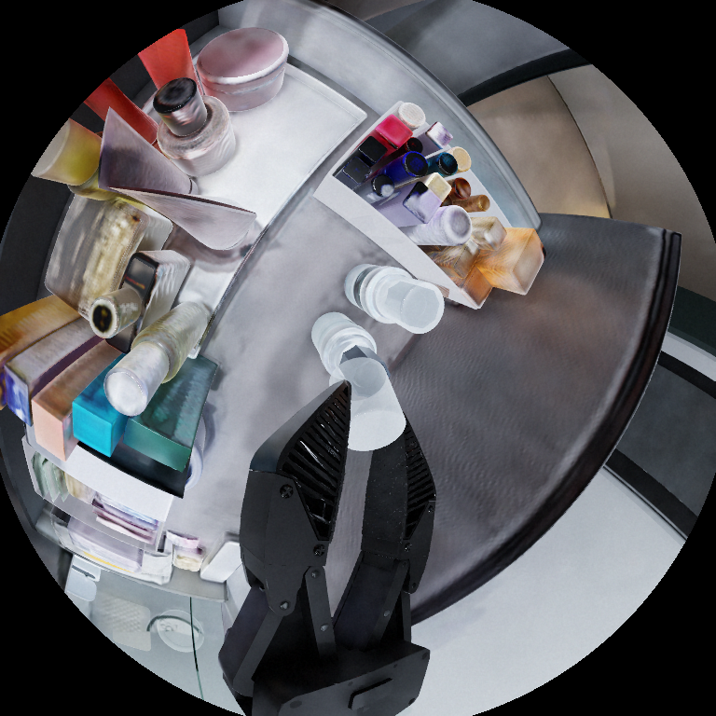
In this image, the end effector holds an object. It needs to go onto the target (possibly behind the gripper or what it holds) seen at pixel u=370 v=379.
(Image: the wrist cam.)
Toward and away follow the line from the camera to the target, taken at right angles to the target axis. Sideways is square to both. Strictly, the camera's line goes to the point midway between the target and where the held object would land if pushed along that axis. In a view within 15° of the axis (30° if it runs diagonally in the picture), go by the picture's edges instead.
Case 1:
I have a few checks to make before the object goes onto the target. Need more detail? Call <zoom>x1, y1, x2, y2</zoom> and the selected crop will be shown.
<zoom>290, 310, 420, 440</zoom>
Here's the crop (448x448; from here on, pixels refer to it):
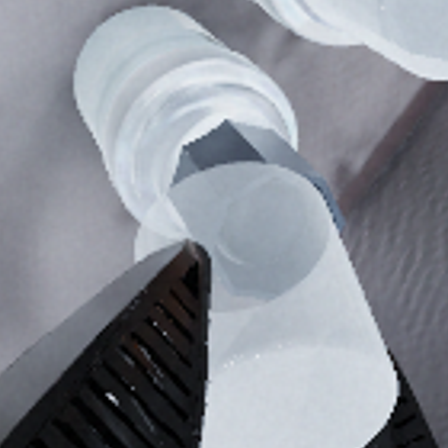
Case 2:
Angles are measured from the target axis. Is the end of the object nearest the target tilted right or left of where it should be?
right
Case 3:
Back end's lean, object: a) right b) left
b
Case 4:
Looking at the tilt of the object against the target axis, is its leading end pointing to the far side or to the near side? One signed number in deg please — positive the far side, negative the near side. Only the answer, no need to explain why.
-7
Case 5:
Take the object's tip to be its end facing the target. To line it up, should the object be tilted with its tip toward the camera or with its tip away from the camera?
Tilt it 7° with its tip away from the camera.
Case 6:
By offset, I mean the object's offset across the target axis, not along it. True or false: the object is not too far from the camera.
True
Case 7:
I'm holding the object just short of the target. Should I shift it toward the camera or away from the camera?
I should shift it away from the camera.
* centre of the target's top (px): [276, 237]
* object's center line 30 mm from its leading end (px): [275, 389]
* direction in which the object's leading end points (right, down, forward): [-0.19, -0.60, 0.78]
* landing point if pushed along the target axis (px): [215, 216]
